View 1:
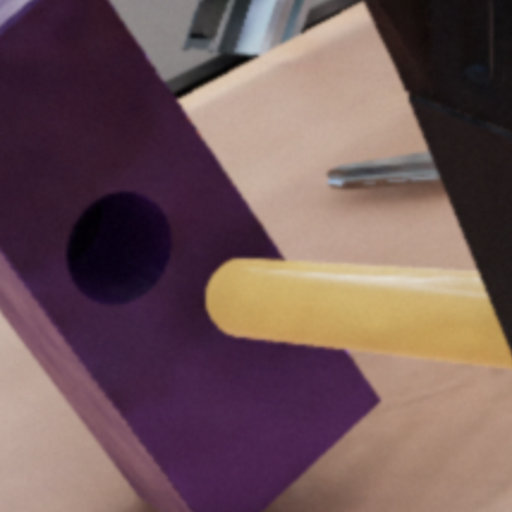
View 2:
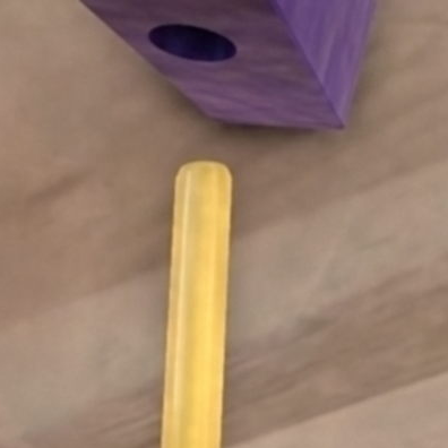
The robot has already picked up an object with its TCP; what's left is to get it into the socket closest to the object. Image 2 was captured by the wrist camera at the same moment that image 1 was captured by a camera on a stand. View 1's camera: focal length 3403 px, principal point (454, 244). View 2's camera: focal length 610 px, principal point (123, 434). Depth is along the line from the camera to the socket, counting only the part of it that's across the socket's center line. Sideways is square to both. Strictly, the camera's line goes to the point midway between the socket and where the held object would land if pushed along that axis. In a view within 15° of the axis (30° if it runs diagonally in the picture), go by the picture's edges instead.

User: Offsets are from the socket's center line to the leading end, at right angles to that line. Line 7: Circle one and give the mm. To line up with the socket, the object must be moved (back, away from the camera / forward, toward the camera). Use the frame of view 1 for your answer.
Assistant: Forward, toward the camera, 7 mm

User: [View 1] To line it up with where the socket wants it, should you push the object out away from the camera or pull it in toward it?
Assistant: Pull in

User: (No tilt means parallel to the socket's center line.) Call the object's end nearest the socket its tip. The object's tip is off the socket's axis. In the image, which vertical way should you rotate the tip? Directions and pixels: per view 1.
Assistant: Up
